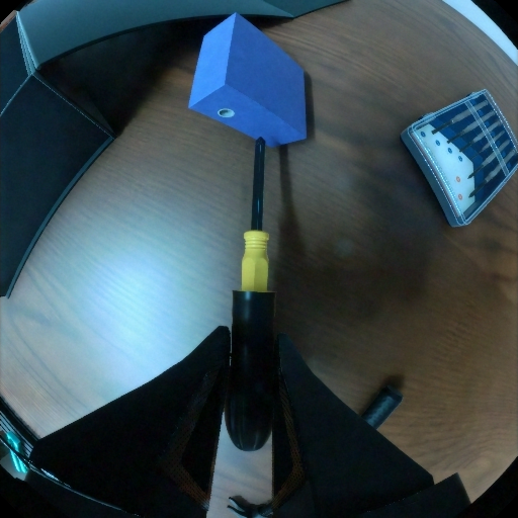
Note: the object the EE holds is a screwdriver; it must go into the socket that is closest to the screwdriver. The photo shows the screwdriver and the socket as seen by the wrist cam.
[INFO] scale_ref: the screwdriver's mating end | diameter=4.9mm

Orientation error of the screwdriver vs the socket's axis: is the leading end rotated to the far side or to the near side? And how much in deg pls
far side, 7.6°
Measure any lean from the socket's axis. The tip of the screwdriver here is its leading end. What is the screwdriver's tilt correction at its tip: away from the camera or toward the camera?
The tip needs 7.6° toward the camera.
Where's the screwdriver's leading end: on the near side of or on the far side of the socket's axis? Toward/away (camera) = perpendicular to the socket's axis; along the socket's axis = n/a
far side
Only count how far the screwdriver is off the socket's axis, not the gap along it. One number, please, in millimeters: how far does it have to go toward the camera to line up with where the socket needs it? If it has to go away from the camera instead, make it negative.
+12.5 mm
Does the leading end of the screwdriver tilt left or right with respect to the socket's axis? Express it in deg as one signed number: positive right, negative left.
+0.7
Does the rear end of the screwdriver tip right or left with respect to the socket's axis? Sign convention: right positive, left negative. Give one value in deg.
-0.7
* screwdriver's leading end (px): (260,137)
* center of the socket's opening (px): (225,113)
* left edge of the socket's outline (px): (219,113)
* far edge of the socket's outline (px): (226,116)
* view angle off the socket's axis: 57.7°
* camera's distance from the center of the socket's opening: 11.0 cm
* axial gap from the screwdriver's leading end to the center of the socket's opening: 4.9 mm
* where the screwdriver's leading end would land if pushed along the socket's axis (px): (261,128)
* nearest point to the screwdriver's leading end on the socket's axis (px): (224,122)
